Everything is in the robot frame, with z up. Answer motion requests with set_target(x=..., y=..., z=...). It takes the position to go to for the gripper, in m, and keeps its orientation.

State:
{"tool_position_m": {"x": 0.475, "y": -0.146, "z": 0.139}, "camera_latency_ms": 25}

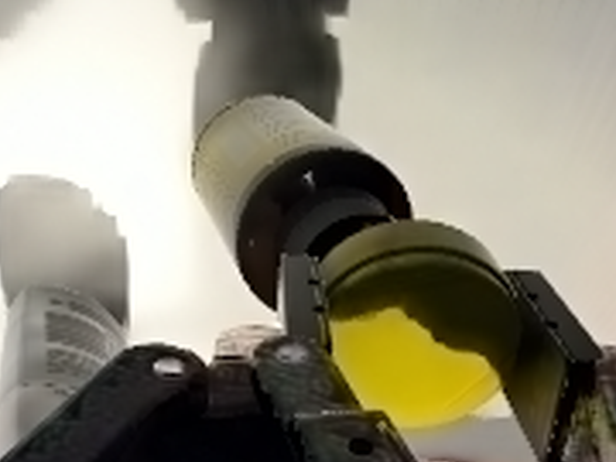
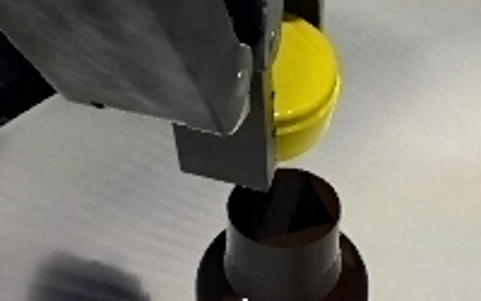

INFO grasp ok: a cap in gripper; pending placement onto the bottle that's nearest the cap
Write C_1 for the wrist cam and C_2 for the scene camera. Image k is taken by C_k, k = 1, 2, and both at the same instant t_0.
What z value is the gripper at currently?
0.139
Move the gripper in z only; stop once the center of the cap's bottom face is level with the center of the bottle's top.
set_target(x=0.475, y=-0.146, z=0.105)
